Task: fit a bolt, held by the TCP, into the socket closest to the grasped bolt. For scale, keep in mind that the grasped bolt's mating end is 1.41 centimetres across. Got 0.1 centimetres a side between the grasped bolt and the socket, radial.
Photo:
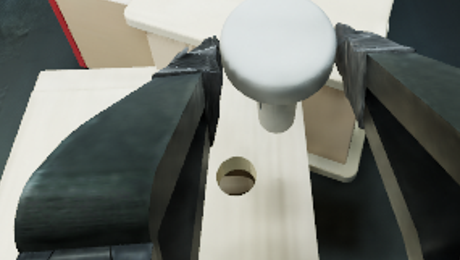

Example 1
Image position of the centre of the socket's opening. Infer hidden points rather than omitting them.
(236, 175)
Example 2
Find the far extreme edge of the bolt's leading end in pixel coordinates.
(275, 99)
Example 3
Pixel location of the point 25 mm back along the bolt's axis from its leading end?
(277, 85)
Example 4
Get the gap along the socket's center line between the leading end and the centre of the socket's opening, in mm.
30 mm
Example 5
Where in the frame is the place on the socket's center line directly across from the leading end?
(232, 139)
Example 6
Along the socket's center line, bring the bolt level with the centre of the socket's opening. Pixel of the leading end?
(276, 154)
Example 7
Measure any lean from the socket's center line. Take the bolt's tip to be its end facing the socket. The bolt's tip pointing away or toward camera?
away
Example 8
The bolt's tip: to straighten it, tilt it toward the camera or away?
Toward, by 7°.
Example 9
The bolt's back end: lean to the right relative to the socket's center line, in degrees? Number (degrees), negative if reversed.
0
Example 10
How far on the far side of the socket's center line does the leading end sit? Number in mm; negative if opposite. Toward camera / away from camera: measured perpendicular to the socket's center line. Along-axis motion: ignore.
8
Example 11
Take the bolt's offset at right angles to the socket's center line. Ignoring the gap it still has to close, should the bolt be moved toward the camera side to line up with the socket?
Yes
